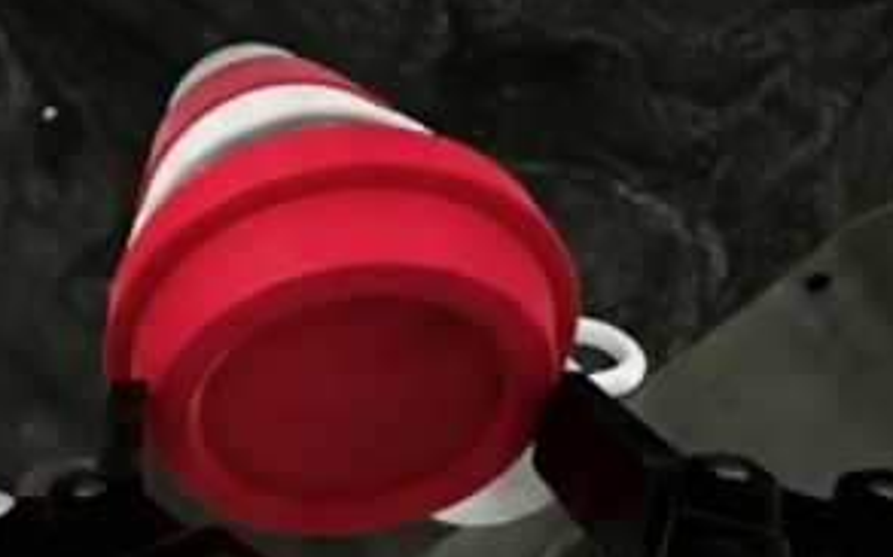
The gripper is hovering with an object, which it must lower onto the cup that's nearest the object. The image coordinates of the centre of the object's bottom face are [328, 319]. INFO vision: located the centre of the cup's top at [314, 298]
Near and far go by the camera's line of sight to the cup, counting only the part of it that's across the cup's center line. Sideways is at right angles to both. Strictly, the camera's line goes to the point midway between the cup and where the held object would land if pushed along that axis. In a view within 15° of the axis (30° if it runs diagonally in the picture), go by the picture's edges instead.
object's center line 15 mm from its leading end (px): [340, 368]
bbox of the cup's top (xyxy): [124, 106, 503, 453]
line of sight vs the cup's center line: 27.2 degrees
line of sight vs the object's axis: 42.6 degrees
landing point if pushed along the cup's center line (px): [316, 289]
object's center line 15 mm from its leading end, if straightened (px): [342, 353]
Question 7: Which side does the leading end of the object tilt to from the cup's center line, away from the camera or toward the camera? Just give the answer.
toward
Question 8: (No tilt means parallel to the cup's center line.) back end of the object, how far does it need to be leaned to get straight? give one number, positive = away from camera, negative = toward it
-13.4°
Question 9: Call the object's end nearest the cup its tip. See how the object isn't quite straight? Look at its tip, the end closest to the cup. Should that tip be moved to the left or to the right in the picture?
Left
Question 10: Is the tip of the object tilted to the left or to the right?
The tip is tilted to the right.
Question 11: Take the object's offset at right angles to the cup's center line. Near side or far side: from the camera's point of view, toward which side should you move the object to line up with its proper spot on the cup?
Far side
